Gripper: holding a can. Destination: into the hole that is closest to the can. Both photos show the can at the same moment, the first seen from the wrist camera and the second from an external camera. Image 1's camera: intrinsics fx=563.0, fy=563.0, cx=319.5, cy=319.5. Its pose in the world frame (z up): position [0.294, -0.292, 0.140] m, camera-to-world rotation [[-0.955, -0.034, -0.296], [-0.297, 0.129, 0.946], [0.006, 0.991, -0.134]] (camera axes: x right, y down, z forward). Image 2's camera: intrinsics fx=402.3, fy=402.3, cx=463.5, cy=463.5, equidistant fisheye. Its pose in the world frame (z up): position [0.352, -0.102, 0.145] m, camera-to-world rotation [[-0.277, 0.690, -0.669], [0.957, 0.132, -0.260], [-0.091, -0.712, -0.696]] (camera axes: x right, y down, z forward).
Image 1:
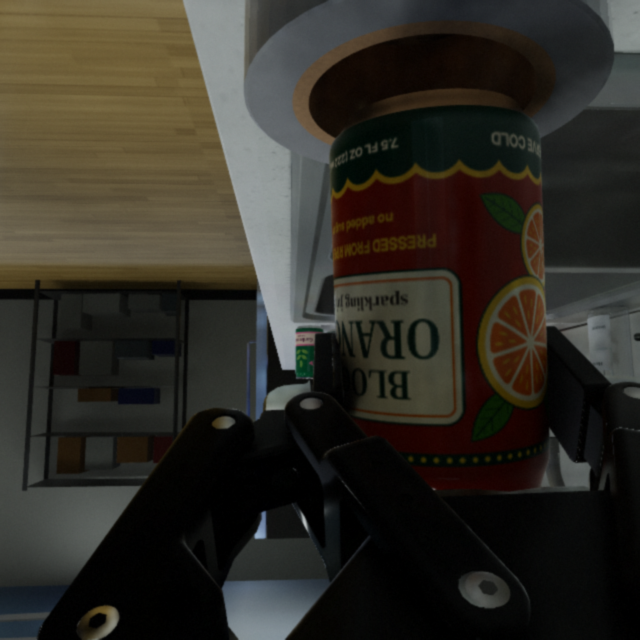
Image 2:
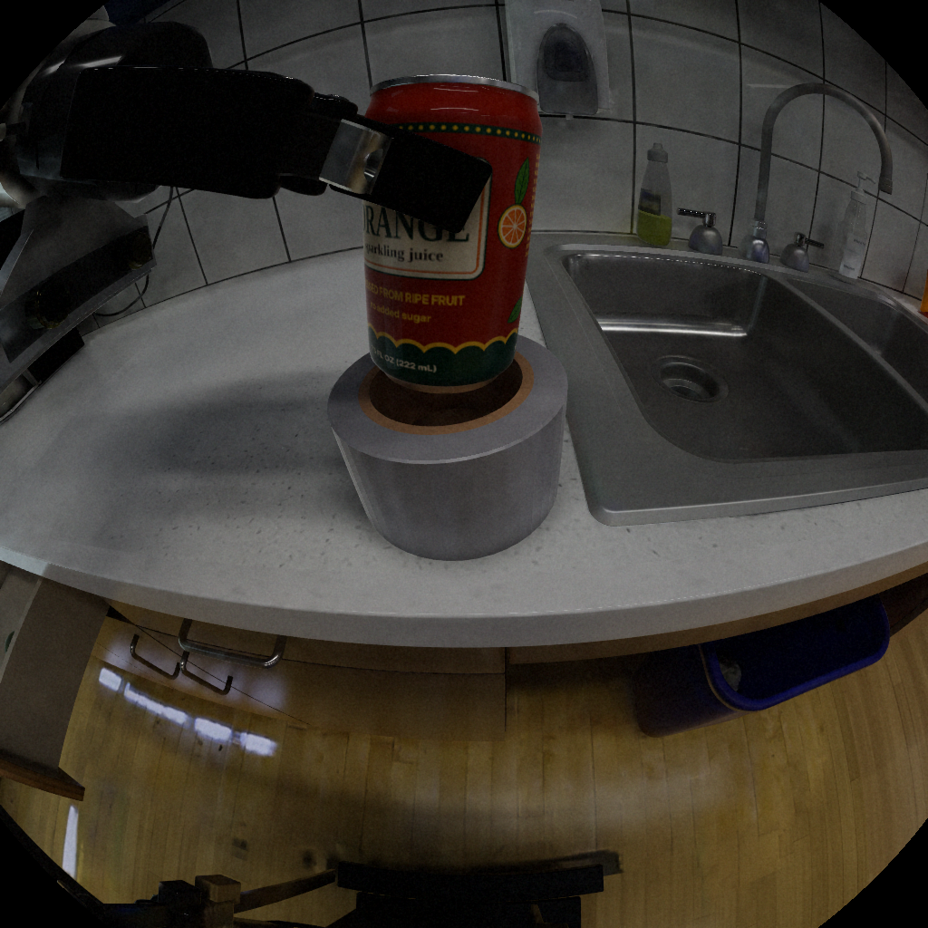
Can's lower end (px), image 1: (430, 120)
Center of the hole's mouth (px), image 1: (419, 104)
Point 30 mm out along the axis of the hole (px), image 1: (422, 205)
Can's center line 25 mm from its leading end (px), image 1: (432, 209)
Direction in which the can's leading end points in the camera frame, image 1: [-0.04, -1.00, -0.01]
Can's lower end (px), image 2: (441, 363)
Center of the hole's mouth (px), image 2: (444, 377)
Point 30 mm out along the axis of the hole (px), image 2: (435, 310)
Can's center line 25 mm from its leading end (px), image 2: (443, 305)
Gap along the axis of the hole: 5 mm
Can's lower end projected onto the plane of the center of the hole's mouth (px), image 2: (443, 374)
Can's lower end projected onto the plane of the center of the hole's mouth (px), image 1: (429, 102)
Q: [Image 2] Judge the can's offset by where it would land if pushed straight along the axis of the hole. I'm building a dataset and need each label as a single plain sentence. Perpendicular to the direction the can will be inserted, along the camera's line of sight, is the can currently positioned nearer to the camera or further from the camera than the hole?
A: It is positioned further from the camera.
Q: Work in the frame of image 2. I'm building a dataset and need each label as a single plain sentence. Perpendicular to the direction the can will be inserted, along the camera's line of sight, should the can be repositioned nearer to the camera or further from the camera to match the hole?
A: It should be repositioned nearer to the camera.
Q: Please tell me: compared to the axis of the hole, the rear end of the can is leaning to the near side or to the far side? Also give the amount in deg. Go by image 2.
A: Far side, 1 degree
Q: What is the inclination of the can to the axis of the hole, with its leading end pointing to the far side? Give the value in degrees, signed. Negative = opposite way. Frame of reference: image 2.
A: -1
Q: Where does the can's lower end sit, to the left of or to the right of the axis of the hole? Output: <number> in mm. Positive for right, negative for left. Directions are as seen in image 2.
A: 0
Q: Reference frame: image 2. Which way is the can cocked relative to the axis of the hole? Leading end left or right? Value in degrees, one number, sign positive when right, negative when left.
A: -8
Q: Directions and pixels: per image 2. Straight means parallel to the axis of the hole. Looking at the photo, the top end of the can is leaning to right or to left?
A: right
